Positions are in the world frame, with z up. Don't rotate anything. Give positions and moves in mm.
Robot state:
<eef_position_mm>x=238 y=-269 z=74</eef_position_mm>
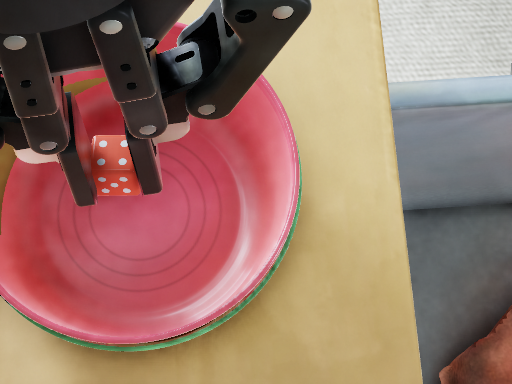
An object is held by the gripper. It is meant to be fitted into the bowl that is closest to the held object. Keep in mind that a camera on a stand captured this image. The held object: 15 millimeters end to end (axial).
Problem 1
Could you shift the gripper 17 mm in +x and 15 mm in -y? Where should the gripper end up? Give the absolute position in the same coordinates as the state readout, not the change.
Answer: x=255 y=-284 z=74
